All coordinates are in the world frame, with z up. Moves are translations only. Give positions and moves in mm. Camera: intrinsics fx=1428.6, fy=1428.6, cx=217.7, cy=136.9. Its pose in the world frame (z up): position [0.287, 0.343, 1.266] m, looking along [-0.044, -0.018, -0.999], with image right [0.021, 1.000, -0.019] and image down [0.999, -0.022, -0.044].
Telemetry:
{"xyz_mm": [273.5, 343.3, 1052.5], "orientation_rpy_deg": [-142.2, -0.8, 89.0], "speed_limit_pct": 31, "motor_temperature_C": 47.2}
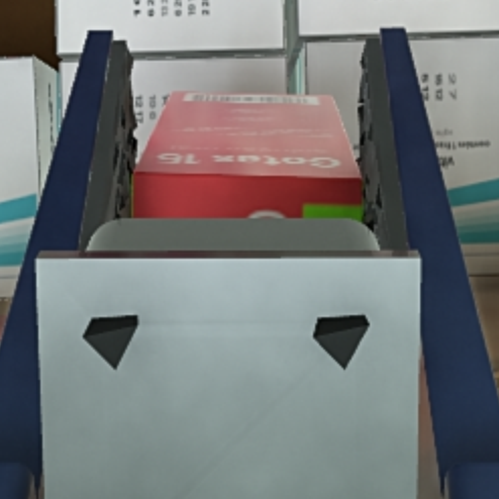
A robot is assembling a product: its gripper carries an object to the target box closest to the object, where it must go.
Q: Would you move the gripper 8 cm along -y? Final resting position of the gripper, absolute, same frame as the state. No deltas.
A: [273.5, 263.3, 1052.5]
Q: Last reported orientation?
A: [-142.2, -0.8, 89.0]
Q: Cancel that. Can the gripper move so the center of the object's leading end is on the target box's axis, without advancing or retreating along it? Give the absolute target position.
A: [269.7, 324.0, 1052.5]
